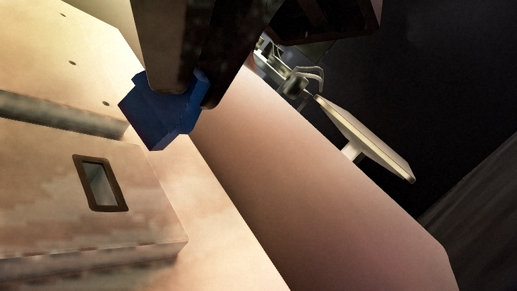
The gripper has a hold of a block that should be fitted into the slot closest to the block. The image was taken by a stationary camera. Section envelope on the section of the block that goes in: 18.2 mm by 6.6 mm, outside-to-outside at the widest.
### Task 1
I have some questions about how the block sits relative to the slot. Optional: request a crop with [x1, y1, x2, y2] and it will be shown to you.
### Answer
[20, 50, 240, 270]
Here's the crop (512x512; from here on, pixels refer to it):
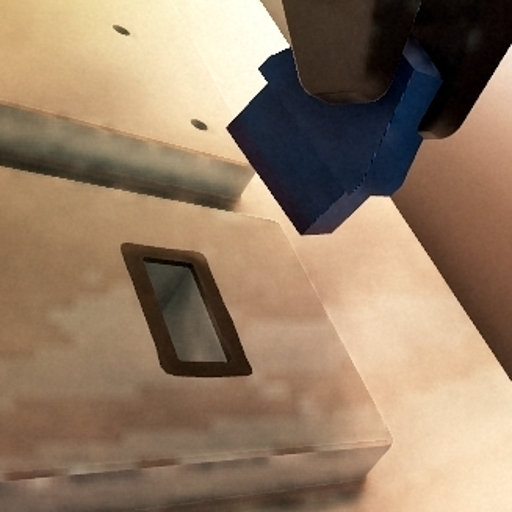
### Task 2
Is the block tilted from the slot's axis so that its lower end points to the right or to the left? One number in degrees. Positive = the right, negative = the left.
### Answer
-9
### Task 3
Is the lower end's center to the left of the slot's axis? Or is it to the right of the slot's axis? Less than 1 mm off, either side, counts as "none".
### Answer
none
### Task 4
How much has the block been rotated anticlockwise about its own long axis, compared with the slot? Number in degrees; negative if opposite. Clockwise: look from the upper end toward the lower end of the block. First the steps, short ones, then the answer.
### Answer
Across its lower end, its midline runs from [243, 130] to [316, 234]
Matched to the slot, that would run from [261, 135] to [299, 232]
So it's rolled about 20° anticlockwise
Final answer: +20
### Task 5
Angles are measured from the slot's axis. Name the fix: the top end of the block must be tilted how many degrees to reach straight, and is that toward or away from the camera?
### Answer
2 degrees away from the camera
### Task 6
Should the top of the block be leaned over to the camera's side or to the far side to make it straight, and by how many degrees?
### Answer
To the far side, 2 degrees.
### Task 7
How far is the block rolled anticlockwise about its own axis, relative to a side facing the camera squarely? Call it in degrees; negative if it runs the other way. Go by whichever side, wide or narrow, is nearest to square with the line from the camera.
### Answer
-28
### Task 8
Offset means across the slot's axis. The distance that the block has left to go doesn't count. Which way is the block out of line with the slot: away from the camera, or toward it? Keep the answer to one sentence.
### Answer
It is out of line away from the camera.
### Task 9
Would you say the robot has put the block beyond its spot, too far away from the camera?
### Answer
Yes
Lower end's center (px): [279, 181]
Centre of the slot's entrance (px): [186, 308]
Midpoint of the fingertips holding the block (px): [380, 121]
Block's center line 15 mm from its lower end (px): [353, 105]
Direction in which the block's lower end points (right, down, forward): [-0.73, 0.63, 0.26]
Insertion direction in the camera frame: [-0.62, 0.74, 0.28]
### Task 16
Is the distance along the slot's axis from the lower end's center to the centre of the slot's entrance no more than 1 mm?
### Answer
No
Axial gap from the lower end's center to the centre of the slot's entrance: 21.7 mm
